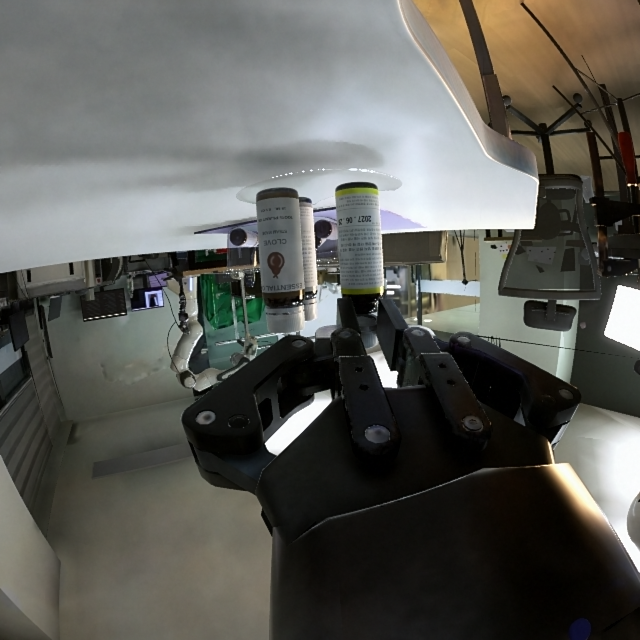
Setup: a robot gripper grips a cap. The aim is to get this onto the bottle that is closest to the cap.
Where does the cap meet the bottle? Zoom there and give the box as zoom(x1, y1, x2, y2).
zoom(320, 260, 420, 360)
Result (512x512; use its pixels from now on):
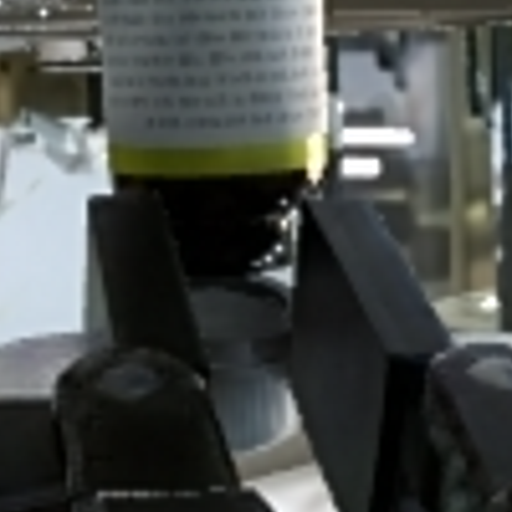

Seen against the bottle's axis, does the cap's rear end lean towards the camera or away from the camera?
Away

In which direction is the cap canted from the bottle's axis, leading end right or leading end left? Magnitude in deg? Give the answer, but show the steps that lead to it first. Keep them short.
Leading end at (213,300)
10 mm back along its center line: (207,384)
If it were straight, that would be at (216,389)
The difference has a component of 8.5 px left
At about 9.06 px/mm, that's 8.5 / 9.06 = 0.9 mm
Its rear end leans asin(0.9 / 10) = 5° that way, so its leading end points right
So: Right, 5°
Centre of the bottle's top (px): (221,264)
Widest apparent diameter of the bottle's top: 147 px
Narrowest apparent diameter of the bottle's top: 25 px
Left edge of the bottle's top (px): (147,266)
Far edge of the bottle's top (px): (221,252)
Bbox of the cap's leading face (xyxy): [114, 265, 311, 339]
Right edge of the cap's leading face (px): (311,305)
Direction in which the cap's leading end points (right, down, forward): [0.01, -0.93, -0.38]
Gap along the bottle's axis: 3.8 mm
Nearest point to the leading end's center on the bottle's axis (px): (223,298)
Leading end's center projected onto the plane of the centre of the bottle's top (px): (211,266)
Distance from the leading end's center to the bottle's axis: 1.5 mm
